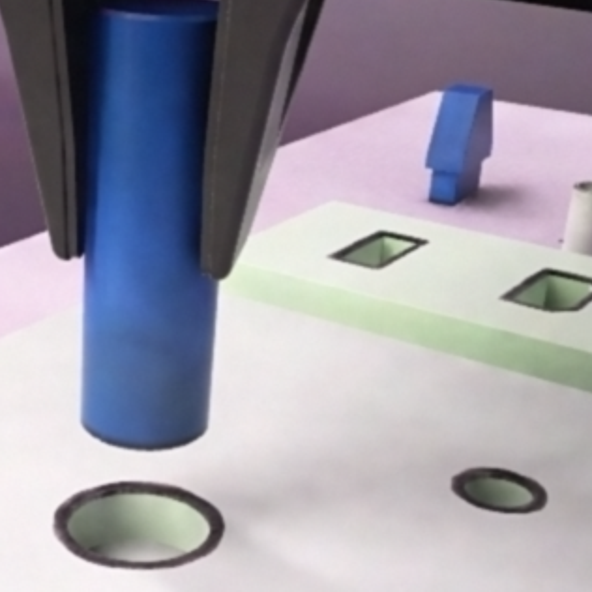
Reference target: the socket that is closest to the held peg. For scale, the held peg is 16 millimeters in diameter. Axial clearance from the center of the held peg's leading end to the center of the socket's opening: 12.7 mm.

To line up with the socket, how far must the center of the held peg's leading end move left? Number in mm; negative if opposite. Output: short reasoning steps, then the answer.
Leading end at (144, 423), socket at (138, 523)
Gap along the axis ≈ 12.7 mm
Pushed straight in, it lands at (141, 512)
Its miss has a component of 2.5 px right
Scale that way ≈ 7.83 px/mm
Offset = 2.5 / 7.83 = 0.3 mm
Final answer: 0.3

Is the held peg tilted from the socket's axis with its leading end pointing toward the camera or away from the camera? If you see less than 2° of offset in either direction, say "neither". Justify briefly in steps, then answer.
If it were straight, the held peg would be seen about 64° from end-on
It's seen about 64° from end-on
Its tail end leans 64 - 64 = 0°
Final answer: neither

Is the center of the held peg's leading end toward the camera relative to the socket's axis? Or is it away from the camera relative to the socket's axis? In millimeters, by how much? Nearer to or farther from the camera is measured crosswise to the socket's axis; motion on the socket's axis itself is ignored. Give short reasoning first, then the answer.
Leading end at (144, 423), socket at (138, 523)
Gap along the axis ≈ 12.7 mm
Pushed straight in, it lands at (141, 512)
Its miss has a component of 11.5 px away from the camera
Scale that way ≈ 3.94 px/mm
Offset = 11.5 / 3.94 = 2.9 mm
Final answer: away, 2.9 mm

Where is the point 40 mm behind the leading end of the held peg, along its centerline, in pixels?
(160, 98)

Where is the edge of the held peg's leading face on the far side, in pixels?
(144, 396)

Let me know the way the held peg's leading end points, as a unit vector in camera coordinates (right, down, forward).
[-0.03, 0.89, 0.45]

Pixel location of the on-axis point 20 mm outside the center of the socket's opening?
(142, 379)

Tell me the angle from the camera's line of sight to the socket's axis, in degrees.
60°
